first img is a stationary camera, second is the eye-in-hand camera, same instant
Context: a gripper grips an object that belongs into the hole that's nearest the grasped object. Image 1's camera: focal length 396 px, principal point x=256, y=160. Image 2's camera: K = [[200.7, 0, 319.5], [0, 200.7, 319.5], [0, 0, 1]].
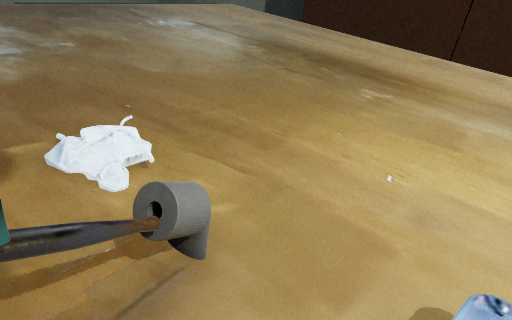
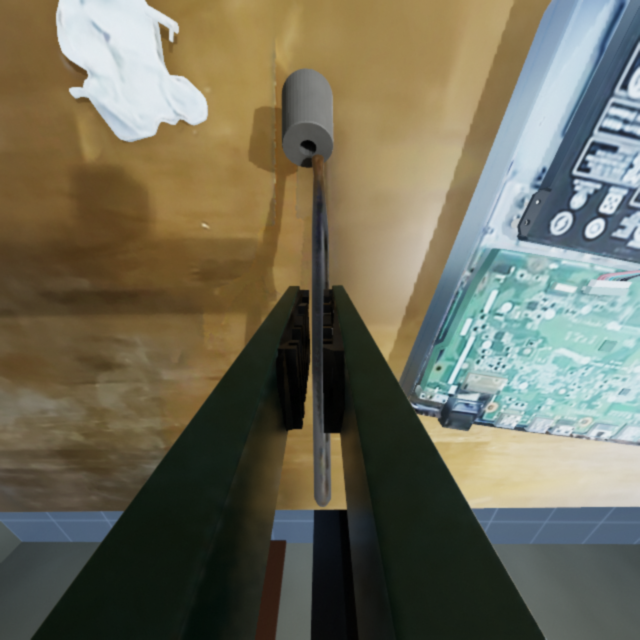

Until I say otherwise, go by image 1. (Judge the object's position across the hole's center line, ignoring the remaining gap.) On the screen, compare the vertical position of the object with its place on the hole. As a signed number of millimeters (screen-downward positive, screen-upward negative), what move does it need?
-4 mm
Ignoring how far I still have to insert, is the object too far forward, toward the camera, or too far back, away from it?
It's too far forward.
